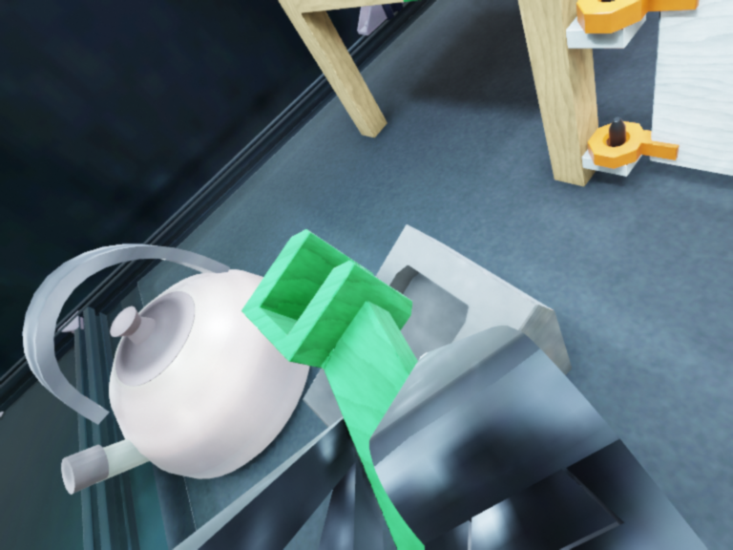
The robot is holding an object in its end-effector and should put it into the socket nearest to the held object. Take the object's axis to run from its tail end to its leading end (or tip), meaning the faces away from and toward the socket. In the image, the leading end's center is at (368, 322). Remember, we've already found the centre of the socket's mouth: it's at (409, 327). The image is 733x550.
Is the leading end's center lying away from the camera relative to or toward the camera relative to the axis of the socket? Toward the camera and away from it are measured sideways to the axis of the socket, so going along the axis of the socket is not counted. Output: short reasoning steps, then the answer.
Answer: Leading end at (368, 322), socket at (409, 327)
Gap along the axis ≈ 4.7 mm
Pushed straight in, it lands at (375, 322)
Its miss has a component of 34.1 px away from the camera
Scale that way ≈ 2.64 px/mm
Offset = 34.1 / 2.64 = 12.9 mm
Final answer: Away
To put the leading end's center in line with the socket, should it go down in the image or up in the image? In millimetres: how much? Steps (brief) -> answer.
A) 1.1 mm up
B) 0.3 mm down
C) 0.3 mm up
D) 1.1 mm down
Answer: Leading end at (368, 322), socket at (409, 327)
Gap along the axis ≈ 4.7 mm
Pushed straight in, it lands at (375, 322)
Its miss has a component of 3.3 px up in the image
Scale that way ≈ 3.0 px/mm
Offset = 3.3 / 3.0 = 1.1 mm
Final answer: D
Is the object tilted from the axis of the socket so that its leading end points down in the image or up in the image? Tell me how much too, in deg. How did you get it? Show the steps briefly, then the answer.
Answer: Leading end at (368, 322)
30 mm back along its center line: (316, 299)
If it were straight, that would be at (311, 319)
The difference has a component of 20.0 px up in the image
At about 3.67 px/mm, that's 20.0 / 3.67 = 5.4 mm
Its tail end leans asin(5.4 / 30) = 10° that way, so its leading end points down in the image
Final answer: 10° down
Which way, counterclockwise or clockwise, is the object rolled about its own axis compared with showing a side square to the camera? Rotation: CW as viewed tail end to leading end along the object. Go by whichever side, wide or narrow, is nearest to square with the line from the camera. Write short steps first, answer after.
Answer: Across its leading end, its midline runs from (344, 356) to (392, 287)
Square to the camera, that would run from (351, 361) to (385, 284)
So it's rolled about 13° clockwise
Final answer: Clockwise
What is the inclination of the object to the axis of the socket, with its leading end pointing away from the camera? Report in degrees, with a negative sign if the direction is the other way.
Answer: 2
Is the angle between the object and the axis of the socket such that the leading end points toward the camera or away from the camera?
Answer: Away
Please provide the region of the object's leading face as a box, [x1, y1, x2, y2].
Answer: [323, 271, 418, 378]
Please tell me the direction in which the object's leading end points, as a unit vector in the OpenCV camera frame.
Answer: [0.48, 0.31, 0.82]
